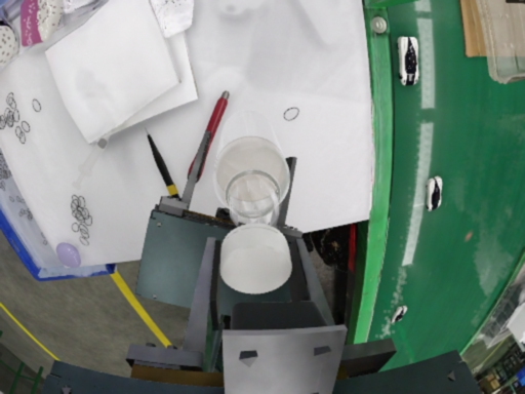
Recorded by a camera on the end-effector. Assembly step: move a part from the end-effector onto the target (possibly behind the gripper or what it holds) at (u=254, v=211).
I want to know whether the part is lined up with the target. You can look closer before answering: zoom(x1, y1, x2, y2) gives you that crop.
zoom(170, 150, 300, 280)
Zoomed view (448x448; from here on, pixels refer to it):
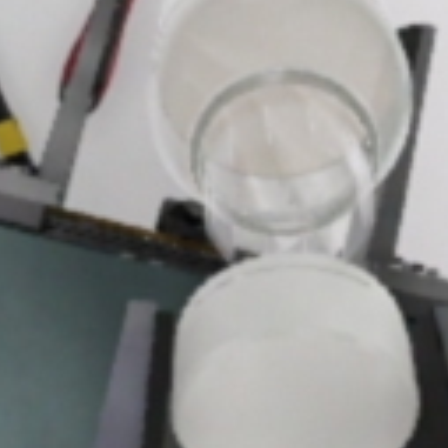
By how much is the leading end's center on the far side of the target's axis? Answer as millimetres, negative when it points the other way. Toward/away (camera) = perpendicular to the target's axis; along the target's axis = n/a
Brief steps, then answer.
Leading end at [290, 342], target at [289, 213]
Gap along the axis ≈ 30.9 mm
Pushed straight on, it lands at [282, 237]
Its miss has a component of 23.7 px away from the camera
Scale that way ≈ 4.3 px/mm
Offset = 23.7 / 4.3 = 5.5 mm
Answer: +5.5
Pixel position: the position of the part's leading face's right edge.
[404, 332]
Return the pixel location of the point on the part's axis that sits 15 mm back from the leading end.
[294, 406]
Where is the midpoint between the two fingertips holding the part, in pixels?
[291, 364]
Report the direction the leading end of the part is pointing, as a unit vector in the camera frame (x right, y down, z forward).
[-0.06, -0.52, 0.85]
